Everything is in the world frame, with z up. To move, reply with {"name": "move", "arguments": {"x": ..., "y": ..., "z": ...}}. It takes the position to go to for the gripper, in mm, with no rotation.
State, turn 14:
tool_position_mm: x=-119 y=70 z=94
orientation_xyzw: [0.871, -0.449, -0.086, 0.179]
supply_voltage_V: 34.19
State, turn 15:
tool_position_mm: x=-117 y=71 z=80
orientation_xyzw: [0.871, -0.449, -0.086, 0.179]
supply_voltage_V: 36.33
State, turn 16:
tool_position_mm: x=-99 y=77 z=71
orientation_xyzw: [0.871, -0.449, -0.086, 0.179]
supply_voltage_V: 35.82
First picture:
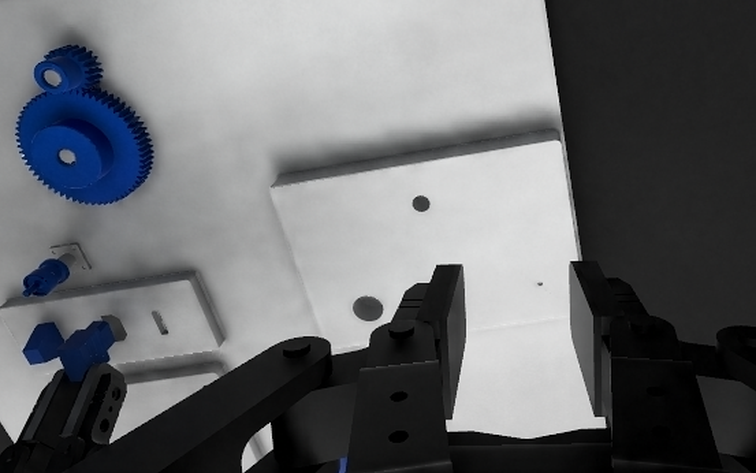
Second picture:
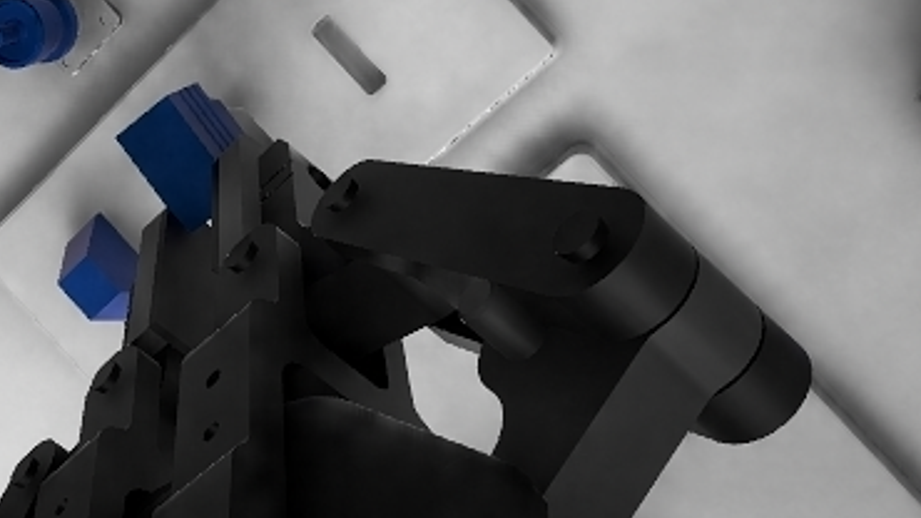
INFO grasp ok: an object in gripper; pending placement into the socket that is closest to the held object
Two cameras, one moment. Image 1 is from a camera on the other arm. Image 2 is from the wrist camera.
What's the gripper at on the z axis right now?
71 mm

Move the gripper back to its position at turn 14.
{"name": "move", "arguments": {"x": -119, "y": 70, "z": 94}}
